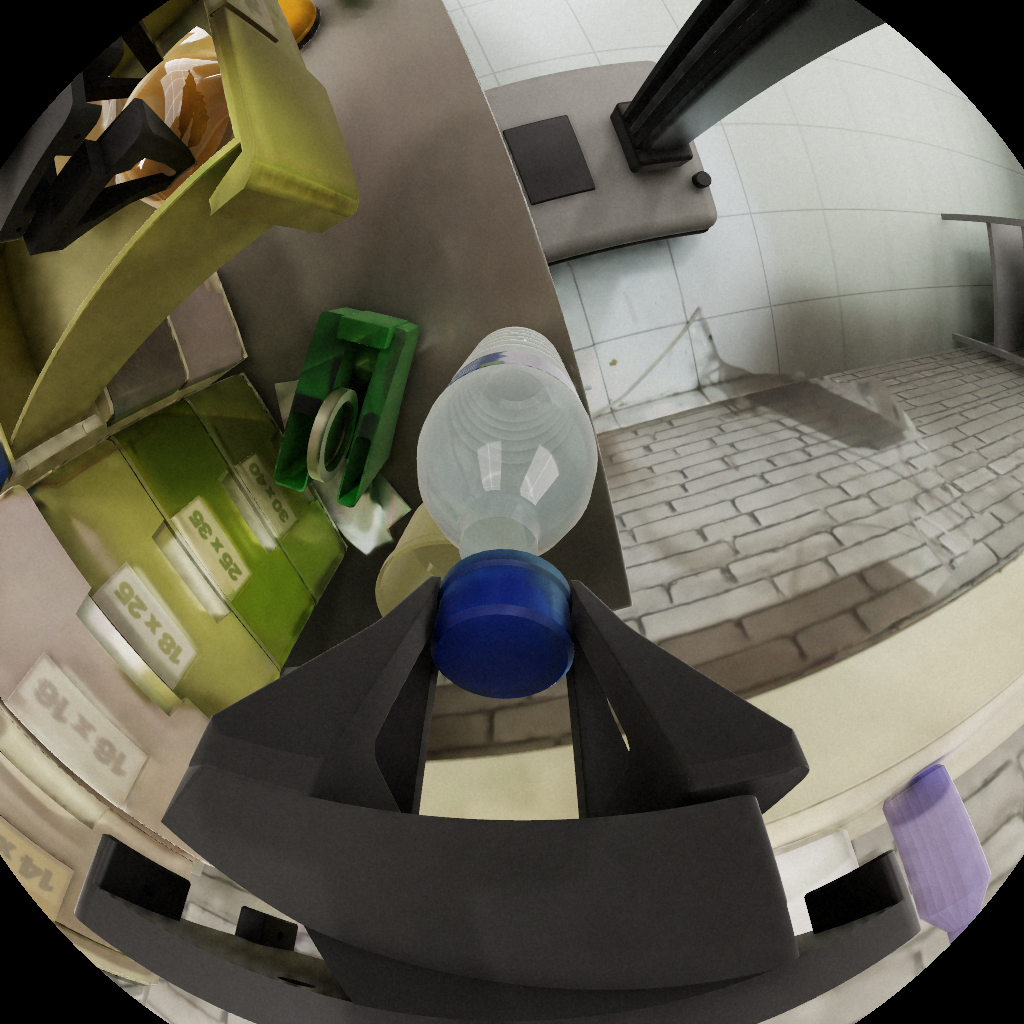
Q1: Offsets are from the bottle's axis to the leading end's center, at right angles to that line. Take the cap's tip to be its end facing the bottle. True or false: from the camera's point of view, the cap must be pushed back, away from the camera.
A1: True

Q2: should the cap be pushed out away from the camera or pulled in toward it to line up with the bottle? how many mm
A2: pushed out away from the camera, 4.3 mm

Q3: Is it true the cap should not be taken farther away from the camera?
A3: No

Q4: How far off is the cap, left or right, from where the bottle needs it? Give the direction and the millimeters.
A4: 3.0 mm right
